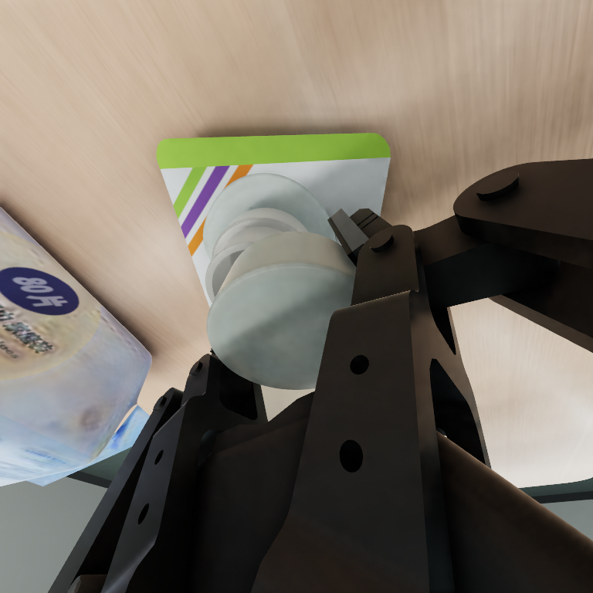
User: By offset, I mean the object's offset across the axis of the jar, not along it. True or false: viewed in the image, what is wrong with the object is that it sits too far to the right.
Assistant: True
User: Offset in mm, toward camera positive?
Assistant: 4 mm
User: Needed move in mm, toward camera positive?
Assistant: -4 mm
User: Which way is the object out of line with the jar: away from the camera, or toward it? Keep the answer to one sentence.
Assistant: It is out of line toward the camera.
